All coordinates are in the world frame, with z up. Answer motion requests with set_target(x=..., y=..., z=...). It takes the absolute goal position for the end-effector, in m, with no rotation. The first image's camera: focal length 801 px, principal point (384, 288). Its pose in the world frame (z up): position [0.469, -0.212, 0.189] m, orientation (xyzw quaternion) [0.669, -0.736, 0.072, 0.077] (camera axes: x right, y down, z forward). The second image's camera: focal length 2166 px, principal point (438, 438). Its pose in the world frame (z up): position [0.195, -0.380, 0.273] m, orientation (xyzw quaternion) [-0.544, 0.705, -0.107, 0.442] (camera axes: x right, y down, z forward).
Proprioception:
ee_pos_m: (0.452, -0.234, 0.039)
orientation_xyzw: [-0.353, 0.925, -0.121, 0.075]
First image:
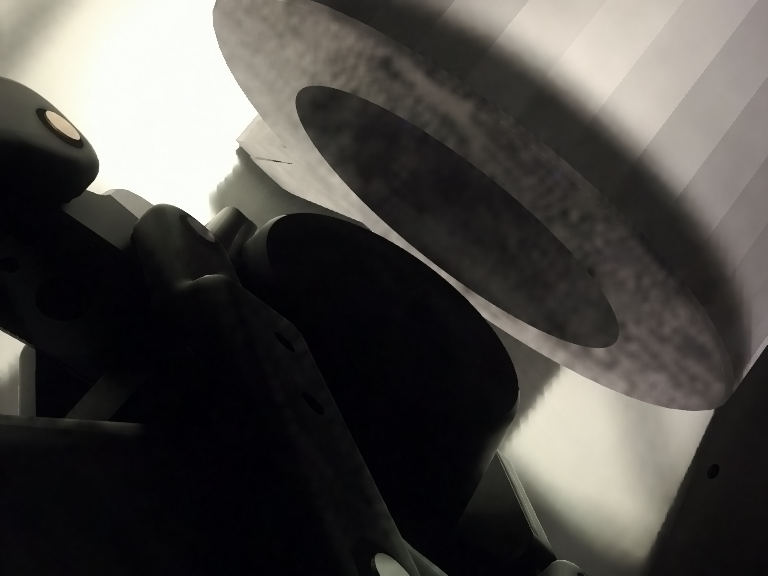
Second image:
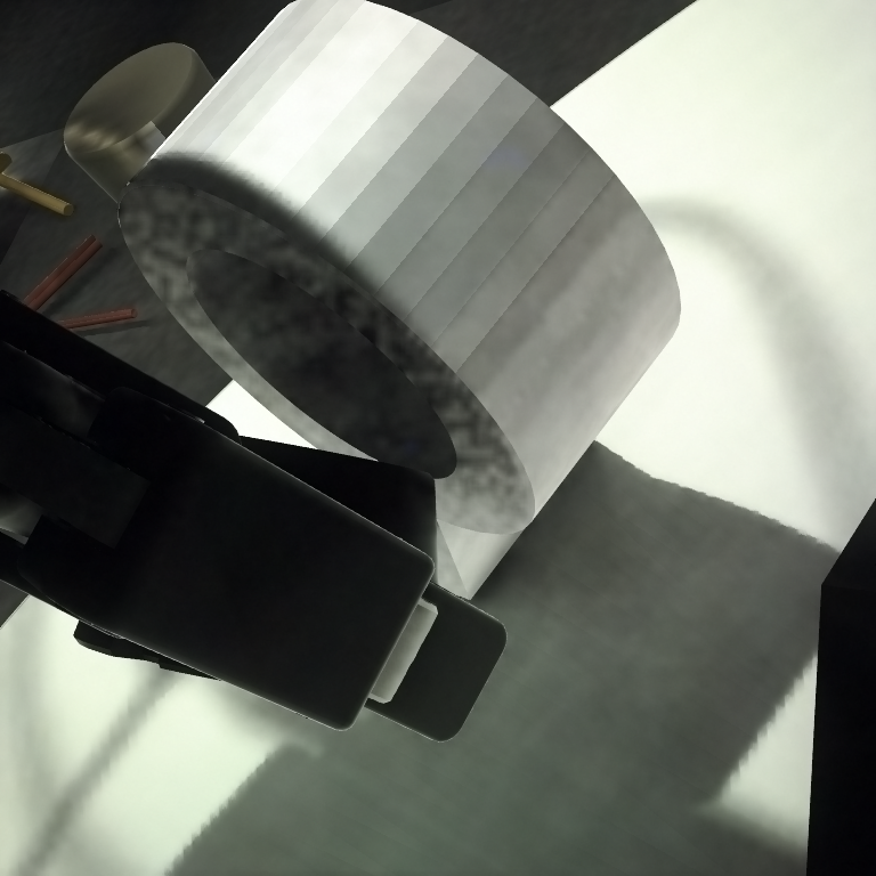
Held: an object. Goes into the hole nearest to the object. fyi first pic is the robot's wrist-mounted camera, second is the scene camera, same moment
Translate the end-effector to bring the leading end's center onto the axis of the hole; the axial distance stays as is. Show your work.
Now at (0.452, -0.234, 0.039)
Move by (0.002, 0.002, 0.005)
x: 0.452 + 0.002 = 0.454
y: -0.234 + 0.002 = -0.232
z: 0.039 + 0.005 = 0.044
Answer: set_target(x=0.454, y=-0.232, z=0.044)
